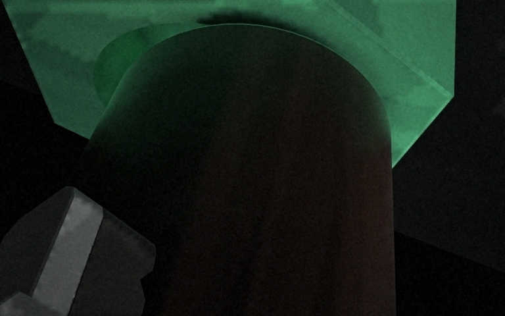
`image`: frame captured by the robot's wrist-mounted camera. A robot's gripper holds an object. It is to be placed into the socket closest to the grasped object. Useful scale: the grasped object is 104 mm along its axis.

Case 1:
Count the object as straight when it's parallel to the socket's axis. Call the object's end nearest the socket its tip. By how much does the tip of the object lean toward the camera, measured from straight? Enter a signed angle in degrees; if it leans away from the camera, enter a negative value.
-15°
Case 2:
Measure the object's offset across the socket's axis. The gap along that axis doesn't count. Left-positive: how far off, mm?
-11 mm
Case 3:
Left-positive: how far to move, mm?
11 mm
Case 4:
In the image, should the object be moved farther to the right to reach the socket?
No
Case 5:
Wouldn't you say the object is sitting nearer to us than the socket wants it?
Yes
